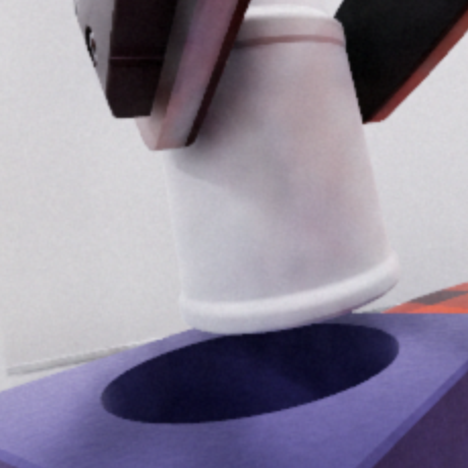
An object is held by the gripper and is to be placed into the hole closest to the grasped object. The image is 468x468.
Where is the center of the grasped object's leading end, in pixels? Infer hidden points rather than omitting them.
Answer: [292, 290]

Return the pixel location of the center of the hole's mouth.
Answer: [256, 359]

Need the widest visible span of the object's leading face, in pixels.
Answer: 223 px

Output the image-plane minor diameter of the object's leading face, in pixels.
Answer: 63 px

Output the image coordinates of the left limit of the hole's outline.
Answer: [108, 384]

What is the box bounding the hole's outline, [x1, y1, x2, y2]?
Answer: [100, 323, 398, 423]

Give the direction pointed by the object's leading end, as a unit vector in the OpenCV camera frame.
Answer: [0.18, 0.98, 0.10]

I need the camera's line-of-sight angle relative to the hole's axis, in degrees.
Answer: 75 deg

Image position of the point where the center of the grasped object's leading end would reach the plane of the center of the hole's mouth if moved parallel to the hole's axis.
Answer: [297, 328]

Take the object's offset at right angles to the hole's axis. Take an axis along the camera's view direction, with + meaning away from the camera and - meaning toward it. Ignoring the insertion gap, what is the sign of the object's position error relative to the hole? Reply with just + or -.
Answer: +

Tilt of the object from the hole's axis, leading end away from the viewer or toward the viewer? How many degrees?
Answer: away, 8 deg

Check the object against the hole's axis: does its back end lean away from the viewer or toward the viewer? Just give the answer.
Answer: toward

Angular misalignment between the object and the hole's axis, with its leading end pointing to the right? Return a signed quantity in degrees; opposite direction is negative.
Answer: 3

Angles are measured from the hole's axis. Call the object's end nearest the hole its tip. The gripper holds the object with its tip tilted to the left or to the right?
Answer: The tip is tilted to the right.
